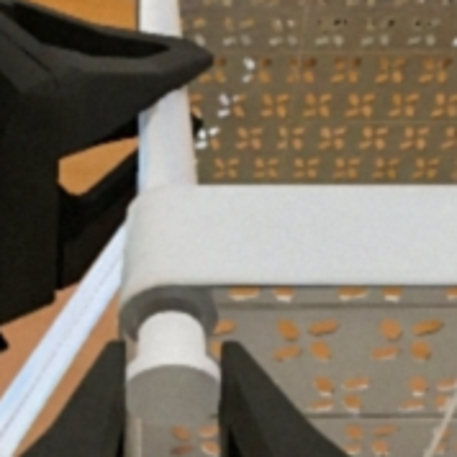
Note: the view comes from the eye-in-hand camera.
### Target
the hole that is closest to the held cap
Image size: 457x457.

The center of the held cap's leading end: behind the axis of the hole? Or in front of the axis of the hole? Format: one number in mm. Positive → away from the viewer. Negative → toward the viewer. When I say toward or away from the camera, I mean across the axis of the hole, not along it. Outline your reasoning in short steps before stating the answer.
Leading end at [170, 332], hole at [169, 322]
Gap along the axis ≈ 0.7 mm
Pushed straight in, it lands at [170, 329]
Its miss has a component of 7.4 px away from the viewer
Scale that way ≈ 3.44 px/mm
Offset = 7.4 / 3.44 = 2.2 mm
=> 2.2
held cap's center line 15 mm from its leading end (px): [172, 393]
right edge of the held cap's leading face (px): [203, 331]
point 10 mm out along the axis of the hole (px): [171, 362]
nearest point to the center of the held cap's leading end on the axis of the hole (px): [170, 324]
